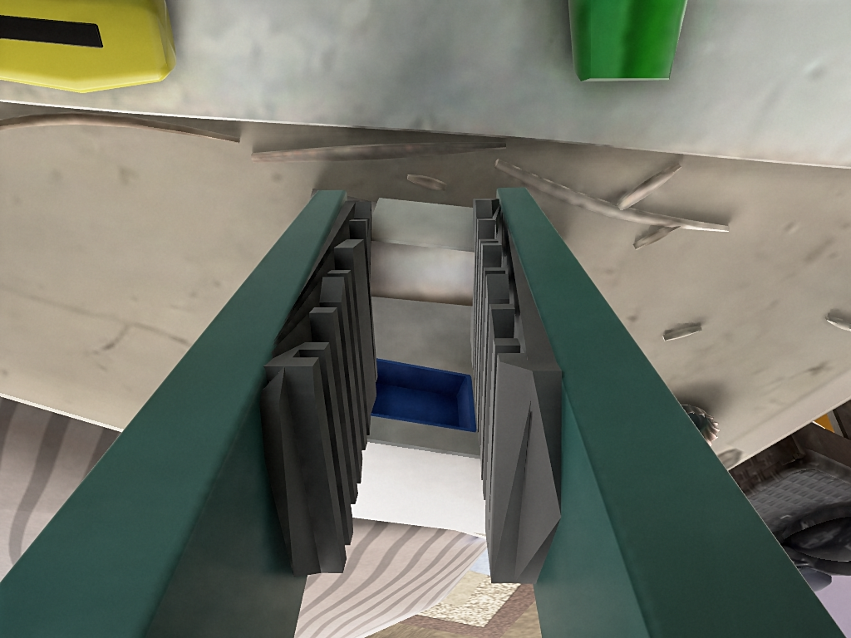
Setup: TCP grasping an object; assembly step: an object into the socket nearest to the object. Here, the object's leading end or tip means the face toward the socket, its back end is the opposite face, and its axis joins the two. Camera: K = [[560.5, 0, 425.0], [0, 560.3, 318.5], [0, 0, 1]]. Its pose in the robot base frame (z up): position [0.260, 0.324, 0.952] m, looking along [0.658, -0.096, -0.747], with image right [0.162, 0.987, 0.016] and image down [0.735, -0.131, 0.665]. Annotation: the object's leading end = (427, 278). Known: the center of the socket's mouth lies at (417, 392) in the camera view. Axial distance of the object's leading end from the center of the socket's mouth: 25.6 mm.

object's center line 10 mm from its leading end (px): (427, 223)
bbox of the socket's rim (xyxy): [360, 358, 471, 428]
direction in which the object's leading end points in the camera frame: [-0.01, 0.73, 0.68]
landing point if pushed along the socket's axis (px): (389, 387)

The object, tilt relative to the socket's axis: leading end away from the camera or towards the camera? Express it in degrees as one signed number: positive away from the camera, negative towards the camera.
5

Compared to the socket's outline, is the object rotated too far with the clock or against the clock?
with

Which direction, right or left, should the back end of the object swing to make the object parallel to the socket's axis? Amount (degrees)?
right, 14 degrees

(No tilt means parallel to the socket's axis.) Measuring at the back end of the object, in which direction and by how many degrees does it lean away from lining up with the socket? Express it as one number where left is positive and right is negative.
+14°

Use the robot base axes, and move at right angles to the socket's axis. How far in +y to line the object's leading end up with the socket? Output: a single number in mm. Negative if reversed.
4.6

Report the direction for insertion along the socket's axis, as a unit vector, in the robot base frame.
[0.91, -0.41, 0.00]

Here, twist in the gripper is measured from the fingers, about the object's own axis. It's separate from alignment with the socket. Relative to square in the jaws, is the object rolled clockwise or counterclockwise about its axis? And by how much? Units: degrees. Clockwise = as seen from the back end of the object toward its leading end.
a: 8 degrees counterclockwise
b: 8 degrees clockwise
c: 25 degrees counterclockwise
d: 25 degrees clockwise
b

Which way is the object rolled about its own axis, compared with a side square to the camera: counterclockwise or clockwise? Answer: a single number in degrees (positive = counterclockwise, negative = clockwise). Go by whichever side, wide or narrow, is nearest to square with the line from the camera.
-7

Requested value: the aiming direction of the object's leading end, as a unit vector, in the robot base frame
[0.99, -0.17, -0.02]
